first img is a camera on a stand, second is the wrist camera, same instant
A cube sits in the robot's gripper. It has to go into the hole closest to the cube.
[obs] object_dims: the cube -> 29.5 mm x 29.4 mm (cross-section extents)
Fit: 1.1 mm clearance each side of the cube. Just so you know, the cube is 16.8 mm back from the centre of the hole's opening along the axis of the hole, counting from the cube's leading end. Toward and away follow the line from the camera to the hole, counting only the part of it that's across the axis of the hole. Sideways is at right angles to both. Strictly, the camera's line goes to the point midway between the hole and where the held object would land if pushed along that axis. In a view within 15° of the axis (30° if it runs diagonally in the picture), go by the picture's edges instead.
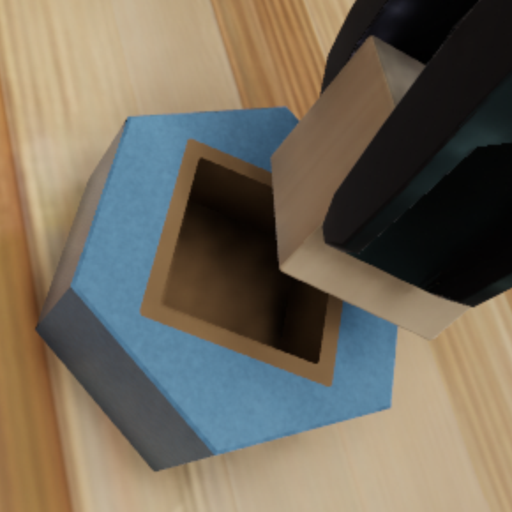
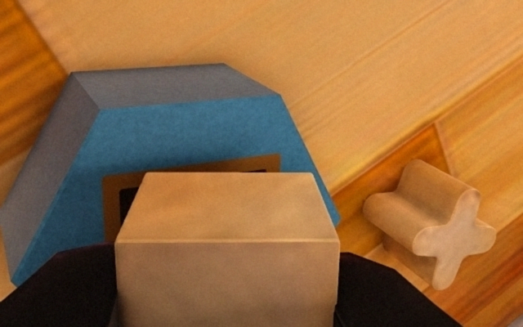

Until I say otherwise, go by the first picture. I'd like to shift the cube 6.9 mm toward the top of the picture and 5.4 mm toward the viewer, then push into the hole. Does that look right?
No. Swing the cube's rear end 11° toward the bottom of the picture and 22° toward the viewer, pivoting on its leading end. Then make that move, and push it straight in.
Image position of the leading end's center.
[344, 244]
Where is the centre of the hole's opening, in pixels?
[256, 256]
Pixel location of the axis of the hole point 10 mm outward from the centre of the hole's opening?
[281, 238]
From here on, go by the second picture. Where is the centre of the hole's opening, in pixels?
[196, 247]
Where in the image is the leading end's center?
[229, 248]
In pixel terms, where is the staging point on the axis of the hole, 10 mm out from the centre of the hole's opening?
[213, 270]
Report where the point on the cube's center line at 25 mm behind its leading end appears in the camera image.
[228, 321]
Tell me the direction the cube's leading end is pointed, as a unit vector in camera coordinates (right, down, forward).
[-0.04, -0.29, 0.96]
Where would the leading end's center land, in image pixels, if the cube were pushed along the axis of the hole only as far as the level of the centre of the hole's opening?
[197, 209]
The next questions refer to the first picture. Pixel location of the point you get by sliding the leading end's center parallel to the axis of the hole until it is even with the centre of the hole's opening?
[297, 273]
